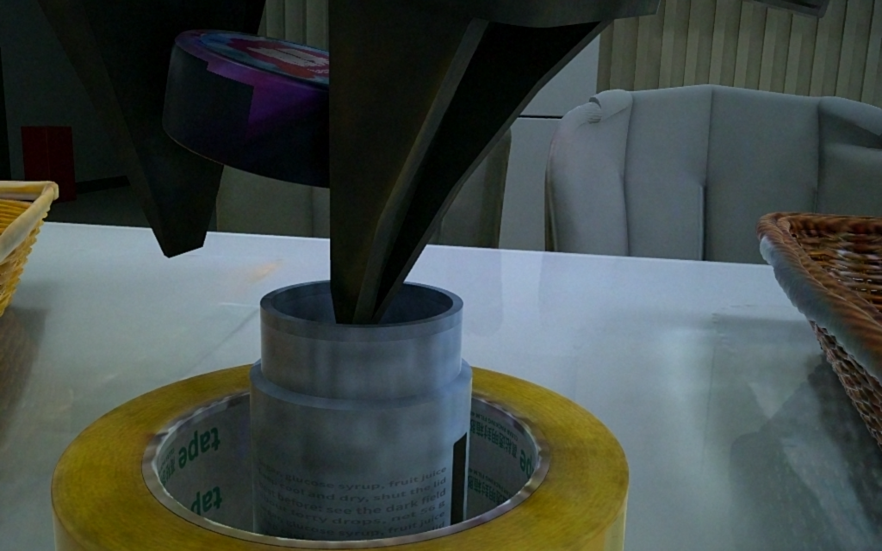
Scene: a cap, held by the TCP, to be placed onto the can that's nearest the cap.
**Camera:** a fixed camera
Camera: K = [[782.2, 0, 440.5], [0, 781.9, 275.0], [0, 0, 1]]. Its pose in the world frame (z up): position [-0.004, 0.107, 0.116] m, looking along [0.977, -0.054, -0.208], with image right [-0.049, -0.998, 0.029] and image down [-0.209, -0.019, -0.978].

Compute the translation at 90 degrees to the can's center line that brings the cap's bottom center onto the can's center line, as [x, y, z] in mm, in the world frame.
[-8.9, -15.0, 0.0]
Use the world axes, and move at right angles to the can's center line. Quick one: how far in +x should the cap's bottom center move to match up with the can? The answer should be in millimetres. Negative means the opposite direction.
-9
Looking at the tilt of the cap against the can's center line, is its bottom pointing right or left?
left
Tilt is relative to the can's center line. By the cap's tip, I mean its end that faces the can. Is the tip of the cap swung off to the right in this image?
No.
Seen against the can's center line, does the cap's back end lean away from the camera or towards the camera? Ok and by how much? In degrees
towards, 11.4 degrees
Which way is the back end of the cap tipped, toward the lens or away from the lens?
Toward the lens
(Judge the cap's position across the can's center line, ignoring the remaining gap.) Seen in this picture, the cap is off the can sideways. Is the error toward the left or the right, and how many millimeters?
Toward the left, 14 mm
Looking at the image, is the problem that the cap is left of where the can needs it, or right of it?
It's left of it.
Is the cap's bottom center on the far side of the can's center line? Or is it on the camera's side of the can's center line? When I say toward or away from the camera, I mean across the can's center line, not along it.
far side
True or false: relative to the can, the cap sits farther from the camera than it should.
True
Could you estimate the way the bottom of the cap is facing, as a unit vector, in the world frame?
[0.18, 0.21, -0.96]
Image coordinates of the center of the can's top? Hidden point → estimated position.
[363, 300]
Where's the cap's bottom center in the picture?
[291, 146]
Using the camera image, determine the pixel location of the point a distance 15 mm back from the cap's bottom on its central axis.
[305, 72]
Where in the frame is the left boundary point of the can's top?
[258, 300]
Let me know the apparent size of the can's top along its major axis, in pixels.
203 px
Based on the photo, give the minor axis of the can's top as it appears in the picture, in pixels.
49 px
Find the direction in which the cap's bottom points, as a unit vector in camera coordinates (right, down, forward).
[-0.25, 0.90, 0.36]
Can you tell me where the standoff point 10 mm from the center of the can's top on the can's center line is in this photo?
[363, 250]
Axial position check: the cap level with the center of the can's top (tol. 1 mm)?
no
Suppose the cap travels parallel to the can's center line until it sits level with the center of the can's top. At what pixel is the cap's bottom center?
[292, 288]
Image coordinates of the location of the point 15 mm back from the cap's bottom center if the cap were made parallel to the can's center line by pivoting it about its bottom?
[290, 69]
